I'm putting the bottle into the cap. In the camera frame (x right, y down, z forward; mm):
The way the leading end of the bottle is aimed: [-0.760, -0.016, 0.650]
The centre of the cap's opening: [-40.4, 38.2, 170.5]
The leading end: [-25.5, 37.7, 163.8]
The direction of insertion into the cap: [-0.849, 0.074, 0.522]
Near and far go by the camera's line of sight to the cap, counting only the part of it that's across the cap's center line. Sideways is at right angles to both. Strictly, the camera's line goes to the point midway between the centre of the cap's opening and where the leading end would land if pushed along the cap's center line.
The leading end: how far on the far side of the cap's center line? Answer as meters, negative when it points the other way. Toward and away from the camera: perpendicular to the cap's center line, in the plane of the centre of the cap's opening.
0.0022
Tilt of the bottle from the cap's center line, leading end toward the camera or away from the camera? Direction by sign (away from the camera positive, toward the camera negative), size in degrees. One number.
8
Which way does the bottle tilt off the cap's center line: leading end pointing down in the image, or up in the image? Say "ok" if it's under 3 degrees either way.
Up
